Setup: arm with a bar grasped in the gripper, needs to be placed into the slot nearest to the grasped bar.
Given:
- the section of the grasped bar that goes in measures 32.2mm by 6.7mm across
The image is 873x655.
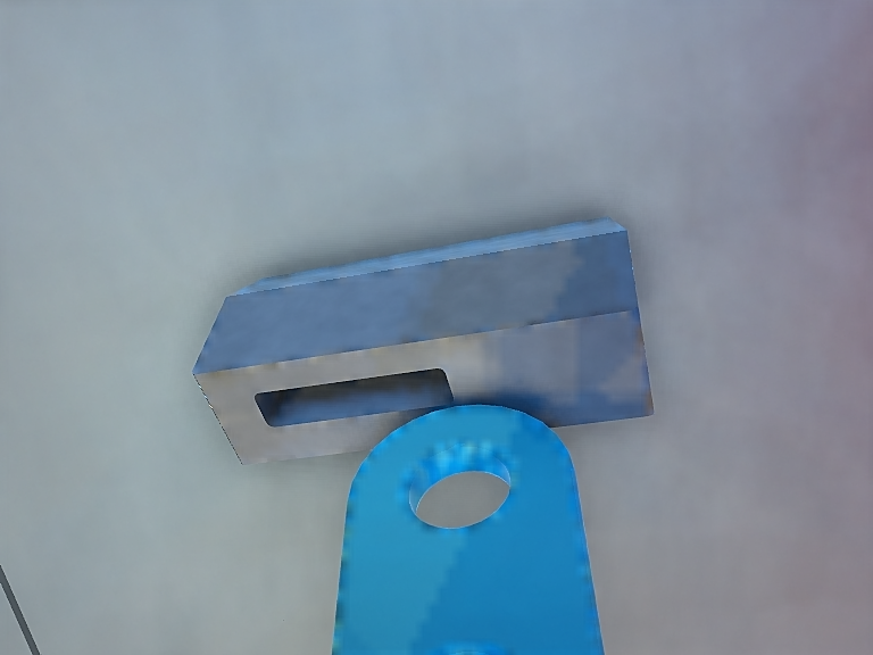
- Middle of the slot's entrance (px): (352, 398)
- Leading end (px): (460, 417)
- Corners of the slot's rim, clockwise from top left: (251, 394), (443, 367), (455, 403), (268, 427)
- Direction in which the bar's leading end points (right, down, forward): [0.00, -0.62, 0.79]
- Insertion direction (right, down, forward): [0.09, -0.61, 0.78]
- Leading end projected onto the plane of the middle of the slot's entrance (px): (460, 409)

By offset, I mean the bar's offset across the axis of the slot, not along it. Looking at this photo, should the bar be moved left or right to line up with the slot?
It should be moved left.

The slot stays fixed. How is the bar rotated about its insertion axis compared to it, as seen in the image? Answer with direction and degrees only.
clockwise 2 degrees

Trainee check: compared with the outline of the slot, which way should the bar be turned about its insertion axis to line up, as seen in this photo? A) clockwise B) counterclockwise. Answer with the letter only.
B
